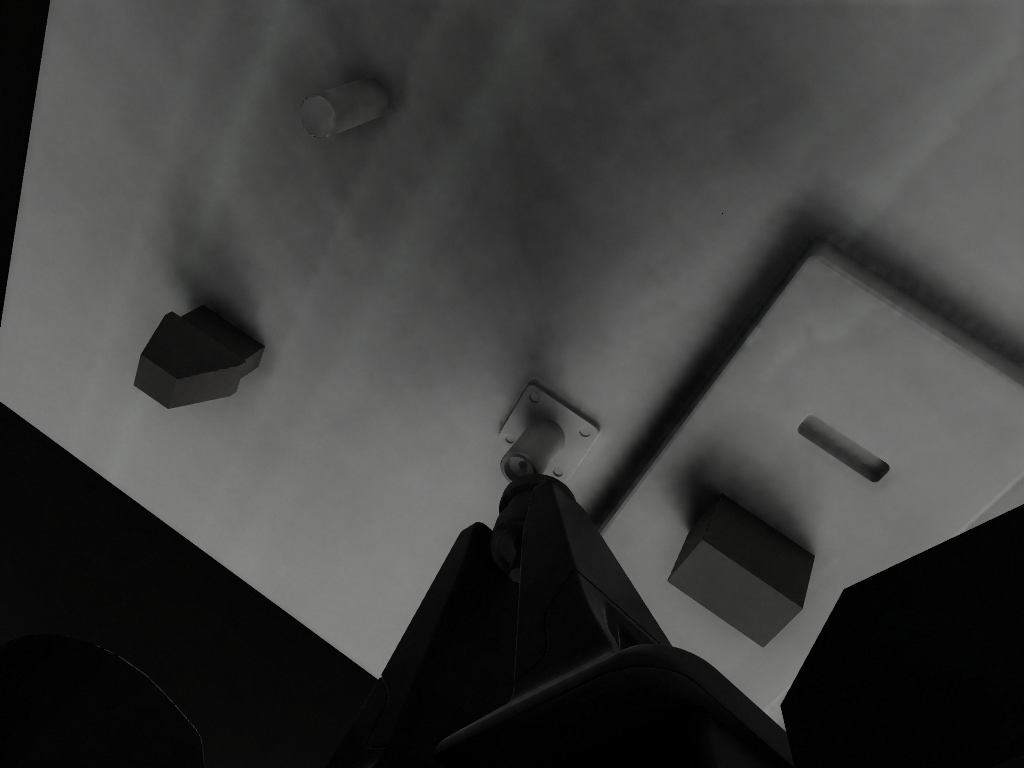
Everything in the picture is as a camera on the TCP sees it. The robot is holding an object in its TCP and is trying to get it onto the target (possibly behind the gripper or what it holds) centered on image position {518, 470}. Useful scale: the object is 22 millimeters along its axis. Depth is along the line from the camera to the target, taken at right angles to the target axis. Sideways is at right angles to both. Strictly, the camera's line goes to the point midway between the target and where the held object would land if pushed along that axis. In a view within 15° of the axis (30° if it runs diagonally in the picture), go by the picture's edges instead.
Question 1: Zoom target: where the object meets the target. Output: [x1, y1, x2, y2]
[410, 370, 640, 600]
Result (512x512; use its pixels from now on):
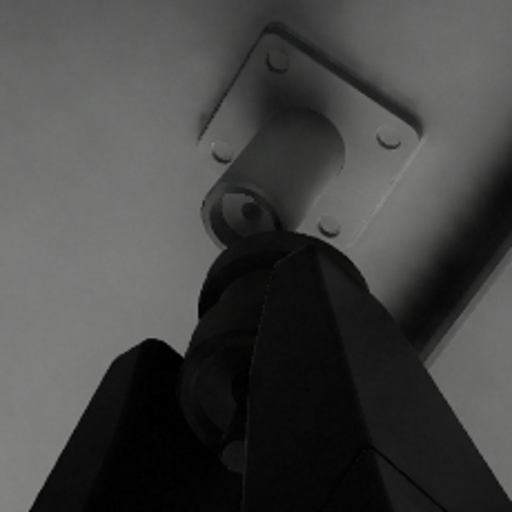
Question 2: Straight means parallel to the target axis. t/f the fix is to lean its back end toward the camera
false
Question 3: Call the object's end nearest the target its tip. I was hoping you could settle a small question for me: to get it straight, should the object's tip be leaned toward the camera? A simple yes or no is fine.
Yes
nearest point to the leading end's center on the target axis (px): (218, 255)
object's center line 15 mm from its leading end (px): (258, 403)
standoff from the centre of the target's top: 5 mm
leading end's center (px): (288, 301)
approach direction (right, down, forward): [0.39, -0.42, 0.82]
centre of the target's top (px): (242, 224)
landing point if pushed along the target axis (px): (311, 269)
